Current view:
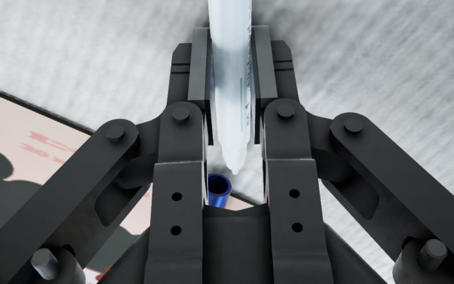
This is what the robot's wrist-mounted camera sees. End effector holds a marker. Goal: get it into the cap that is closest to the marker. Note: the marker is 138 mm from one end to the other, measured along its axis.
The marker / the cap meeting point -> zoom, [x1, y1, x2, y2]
[180, 120, 280, 220]
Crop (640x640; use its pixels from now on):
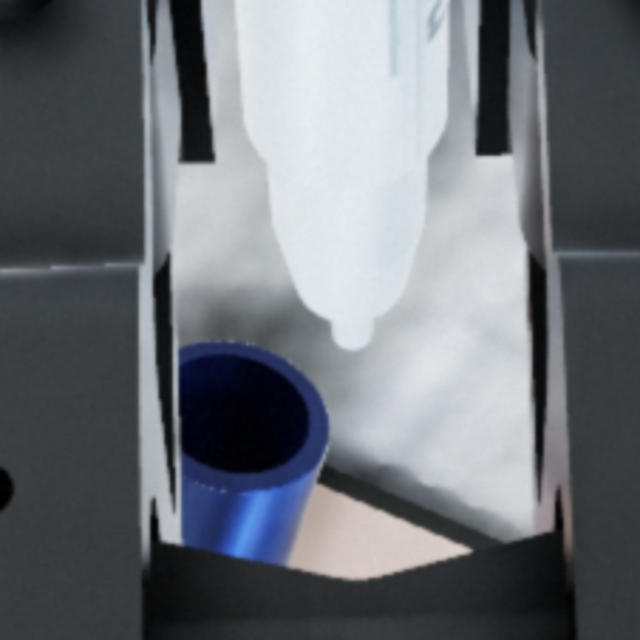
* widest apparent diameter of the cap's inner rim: 156 px
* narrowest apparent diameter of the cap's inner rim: 115 px
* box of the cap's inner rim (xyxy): [157, 354, 309, 474]
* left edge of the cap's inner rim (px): [158, 390]
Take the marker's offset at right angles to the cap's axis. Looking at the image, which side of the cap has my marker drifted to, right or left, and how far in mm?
Right, 6.8 mm
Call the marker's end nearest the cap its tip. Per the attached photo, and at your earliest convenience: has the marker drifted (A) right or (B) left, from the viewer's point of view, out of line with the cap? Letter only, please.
A
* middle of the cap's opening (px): [233, 412]
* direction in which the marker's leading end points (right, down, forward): [0.03, 0.62, 0.79]
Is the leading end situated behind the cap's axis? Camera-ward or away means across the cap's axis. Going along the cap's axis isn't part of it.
yes
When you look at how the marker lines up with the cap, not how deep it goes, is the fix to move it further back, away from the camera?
No
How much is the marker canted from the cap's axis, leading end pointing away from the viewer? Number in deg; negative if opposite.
10.9
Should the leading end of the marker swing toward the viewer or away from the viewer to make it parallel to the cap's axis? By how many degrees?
toward, 10.9°
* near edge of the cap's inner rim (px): [215, 469]
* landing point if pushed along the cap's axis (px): [335, 386]
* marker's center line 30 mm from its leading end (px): [344, 76]
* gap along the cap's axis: 6.0 mm
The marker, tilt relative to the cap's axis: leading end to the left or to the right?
right
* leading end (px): [352, 333]
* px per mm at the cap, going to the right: 13.5
